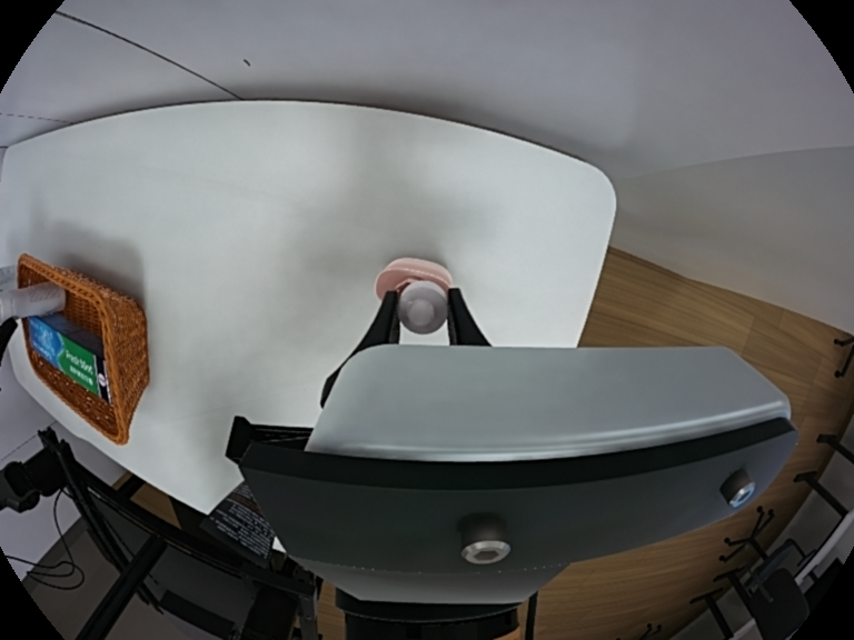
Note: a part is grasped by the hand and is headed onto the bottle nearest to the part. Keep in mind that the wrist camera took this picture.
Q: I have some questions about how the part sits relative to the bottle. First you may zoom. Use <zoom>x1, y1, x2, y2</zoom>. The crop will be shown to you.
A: <zoom>380, 230, 500, 350</zoom>
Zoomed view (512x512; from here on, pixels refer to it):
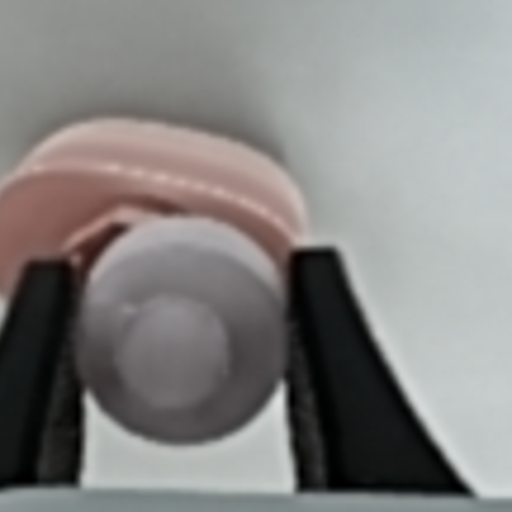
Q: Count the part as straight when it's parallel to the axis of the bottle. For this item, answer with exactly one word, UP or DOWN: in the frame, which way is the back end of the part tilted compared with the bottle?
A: DOWN
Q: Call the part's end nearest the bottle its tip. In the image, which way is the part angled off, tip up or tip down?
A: Tip up
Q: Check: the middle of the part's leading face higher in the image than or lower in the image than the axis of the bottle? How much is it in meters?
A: 0.0011 m lower
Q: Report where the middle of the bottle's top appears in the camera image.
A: x=126, y=298
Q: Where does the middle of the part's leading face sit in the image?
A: x=185, y=311
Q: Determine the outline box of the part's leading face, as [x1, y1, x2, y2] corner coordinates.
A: [84, 213, 285, 404]
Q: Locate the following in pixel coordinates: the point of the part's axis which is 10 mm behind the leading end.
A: x=182, y=337
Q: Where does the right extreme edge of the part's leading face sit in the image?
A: x=286, y=311
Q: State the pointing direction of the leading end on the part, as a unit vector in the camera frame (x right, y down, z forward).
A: [0.03, -0.36, 0.93]
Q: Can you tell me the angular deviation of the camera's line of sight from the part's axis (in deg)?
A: 18.3
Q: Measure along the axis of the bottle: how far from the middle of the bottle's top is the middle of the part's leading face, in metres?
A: Unclear when looking along the axis: about 0.0000 to 0.0190 m. A look from the side would settle it.
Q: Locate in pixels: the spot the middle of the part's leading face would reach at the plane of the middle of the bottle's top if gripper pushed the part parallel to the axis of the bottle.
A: x=186, y=306
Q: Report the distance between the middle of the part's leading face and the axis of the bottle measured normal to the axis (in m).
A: 0.0077
